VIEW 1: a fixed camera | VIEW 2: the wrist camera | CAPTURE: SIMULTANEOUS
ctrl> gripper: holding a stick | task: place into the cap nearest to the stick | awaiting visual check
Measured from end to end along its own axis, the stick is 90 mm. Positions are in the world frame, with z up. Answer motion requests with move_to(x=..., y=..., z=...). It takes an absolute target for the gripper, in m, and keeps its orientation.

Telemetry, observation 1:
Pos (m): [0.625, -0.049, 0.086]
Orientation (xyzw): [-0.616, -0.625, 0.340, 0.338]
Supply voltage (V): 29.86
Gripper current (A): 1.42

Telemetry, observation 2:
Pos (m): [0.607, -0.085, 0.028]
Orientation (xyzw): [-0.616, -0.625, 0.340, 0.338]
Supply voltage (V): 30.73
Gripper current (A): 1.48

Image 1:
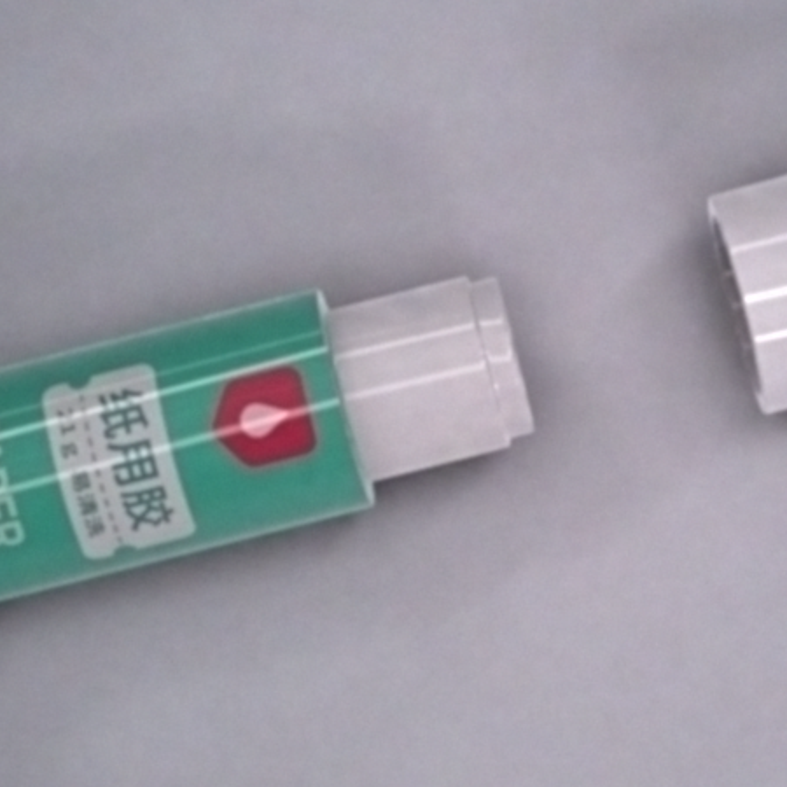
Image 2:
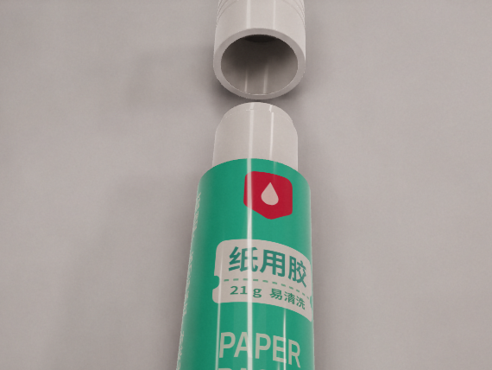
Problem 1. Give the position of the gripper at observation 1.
[0.625, -0.049, 0.086]
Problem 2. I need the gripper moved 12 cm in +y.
move_to(x=0.607, y=0.035, z=0.028)
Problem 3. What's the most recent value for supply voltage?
30.73 V
